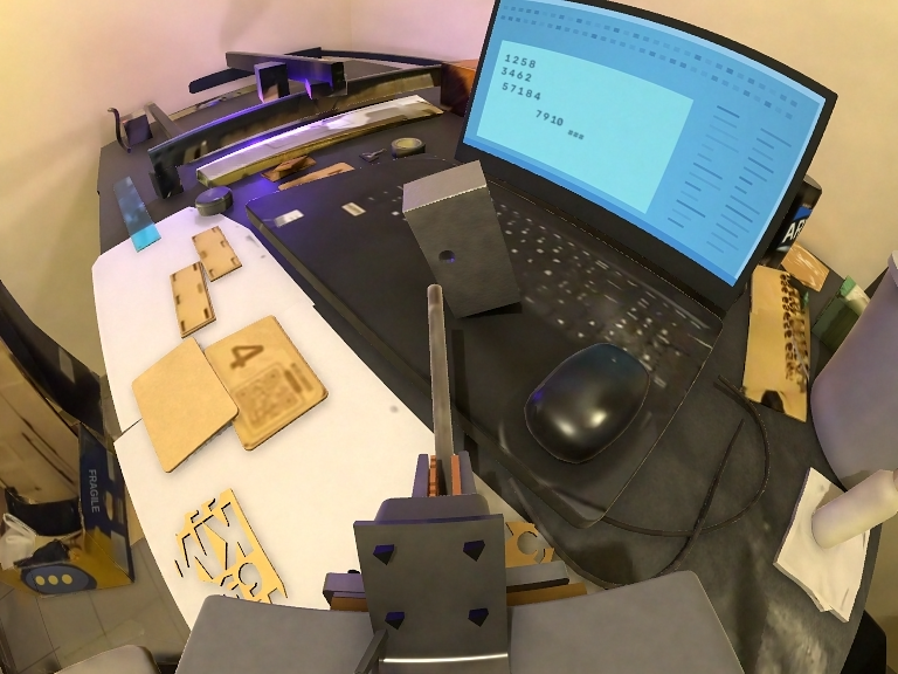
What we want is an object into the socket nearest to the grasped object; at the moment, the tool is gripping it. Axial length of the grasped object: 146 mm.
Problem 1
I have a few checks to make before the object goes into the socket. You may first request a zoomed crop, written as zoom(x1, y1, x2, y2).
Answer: zoom(370, 230, 490, 350)
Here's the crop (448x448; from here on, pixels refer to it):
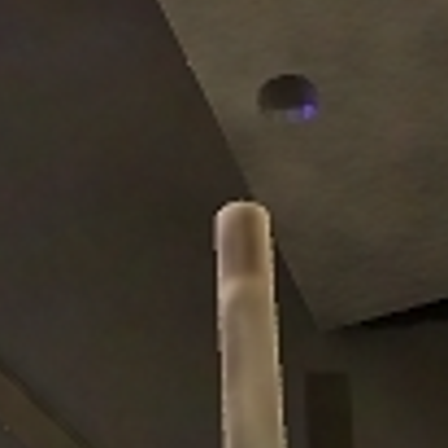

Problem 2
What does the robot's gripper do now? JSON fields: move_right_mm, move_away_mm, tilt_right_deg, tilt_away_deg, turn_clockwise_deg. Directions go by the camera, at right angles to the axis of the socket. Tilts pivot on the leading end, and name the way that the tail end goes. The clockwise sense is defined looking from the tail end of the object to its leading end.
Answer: {"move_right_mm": 8.8, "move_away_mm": 2.7, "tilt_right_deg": 1, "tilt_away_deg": -6, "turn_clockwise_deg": 0}

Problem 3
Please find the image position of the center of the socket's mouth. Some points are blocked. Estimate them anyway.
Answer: (287, 99)

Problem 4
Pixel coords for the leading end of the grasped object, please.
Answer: (242, 218)

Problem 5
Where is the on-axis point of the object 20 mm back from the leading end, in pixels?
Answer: (248, 326)

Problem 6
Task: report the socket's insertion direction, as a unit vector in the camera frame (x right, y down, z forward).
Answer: [-0.07, -0.76, 0.64]

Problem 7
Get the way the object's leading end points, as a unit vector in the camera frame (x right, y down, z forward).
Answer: [-0.06, -0.83, 0.55]

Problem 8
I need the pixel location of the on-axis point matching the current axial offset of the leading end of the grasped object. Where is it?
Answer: (301, 226)
